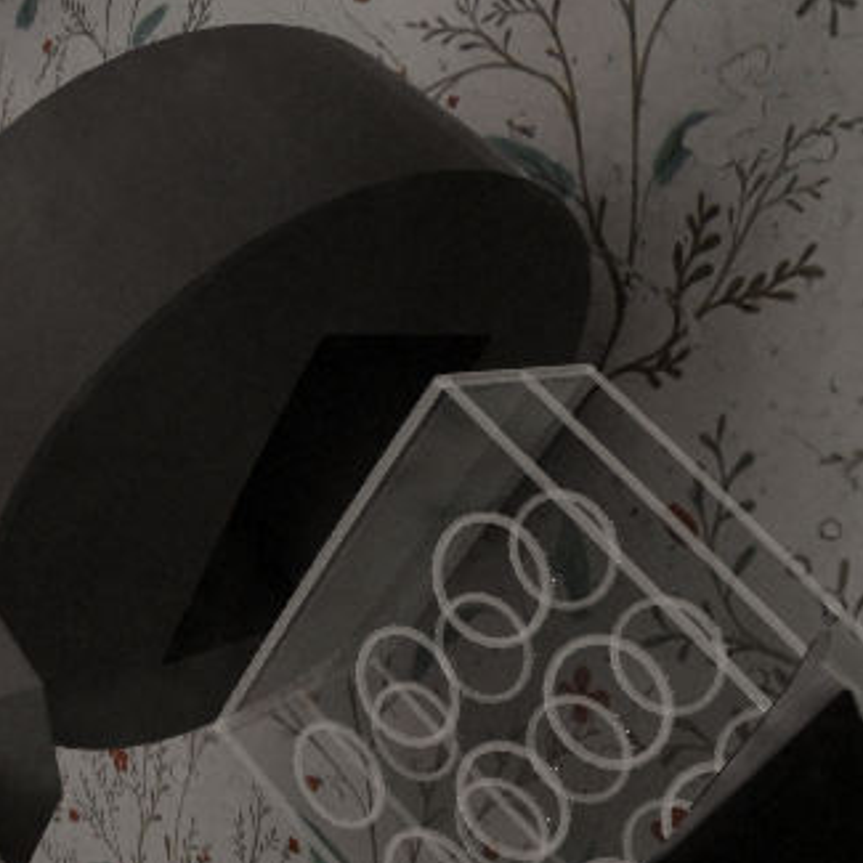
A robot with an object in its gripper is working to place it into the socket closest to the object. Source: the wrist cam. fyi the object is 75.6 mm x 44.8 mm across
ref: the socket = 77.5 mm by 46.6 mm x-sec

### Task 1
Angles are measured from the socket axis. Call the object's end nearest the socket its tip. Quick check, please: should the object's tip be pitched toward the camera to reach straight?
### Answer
No

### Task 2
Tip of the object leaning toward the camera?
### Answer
Yes

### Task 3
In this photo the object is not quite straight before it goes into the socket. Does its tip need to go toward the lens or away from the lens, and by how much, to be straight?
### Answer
Away from the lens, 3°

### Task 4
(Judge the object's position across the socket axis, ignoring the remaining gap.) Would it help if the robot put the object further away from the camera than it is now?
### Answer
Yes

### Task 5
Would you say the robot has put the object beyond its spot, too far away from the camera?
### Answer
No

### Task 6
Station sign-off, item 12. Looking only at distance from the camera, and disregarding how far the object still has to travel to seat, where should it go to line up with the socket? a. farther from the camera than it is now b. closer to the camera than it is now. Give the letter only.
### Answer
a
